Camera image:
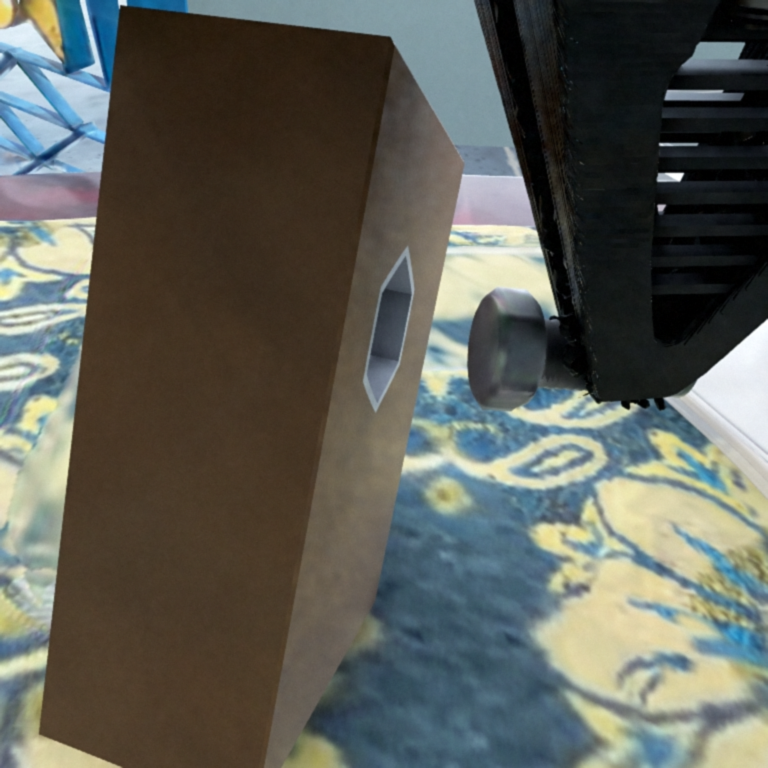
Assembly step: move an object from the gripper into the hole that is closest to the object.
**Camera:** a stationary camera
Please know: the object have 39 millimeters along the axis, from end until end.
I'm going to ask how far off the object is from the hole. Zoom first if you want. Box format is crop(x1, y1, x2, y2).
crop(280, 180, 570, 470)
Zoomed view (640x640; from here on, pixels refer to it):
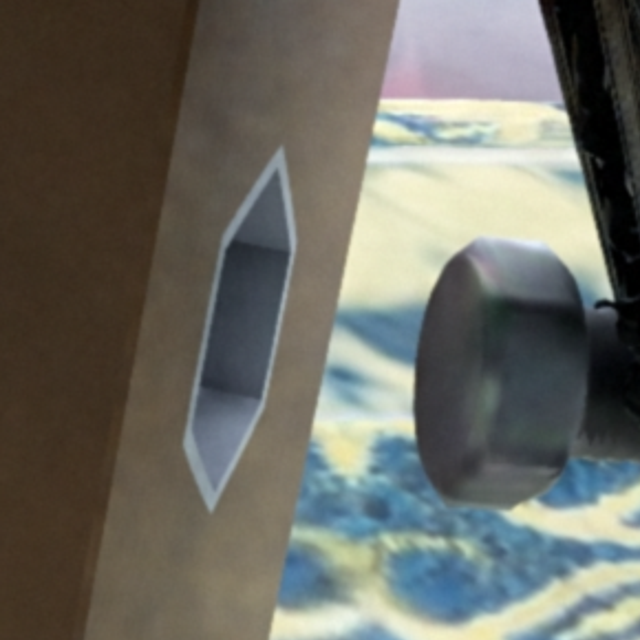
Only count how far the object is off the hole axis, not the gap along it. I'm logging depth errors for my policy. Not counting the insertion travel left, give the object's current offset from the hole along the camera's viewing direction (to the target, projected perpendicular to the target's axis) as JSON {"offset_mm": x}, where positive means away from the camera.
{"offset_mm": -1.7}
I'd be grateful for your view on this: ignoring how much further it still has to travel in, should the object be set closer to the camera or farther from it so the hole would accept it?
farther
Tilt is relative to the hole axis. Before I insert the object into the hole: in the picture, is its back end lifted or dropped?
Lifted
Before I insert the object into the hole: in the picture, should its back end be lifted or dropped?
Dropped
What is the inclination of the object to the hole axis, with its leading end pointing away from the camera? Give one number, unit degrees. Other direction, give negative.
-22
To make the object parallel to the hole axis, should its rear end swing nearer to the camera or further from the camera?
Nearer
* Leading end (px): (445, 372)
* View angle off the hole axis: 78°
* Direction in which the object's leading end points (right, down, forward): [-0.99, -0.07, -0.15]
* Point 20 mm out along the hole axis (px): (485, 384)
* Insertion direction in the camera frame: [-0.95, -0.22, 0.21]
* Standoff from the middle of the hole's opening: 16.8 mm
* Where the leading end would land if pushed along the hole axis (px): (242, 328)
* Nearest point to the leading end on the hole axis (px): (446, 376)
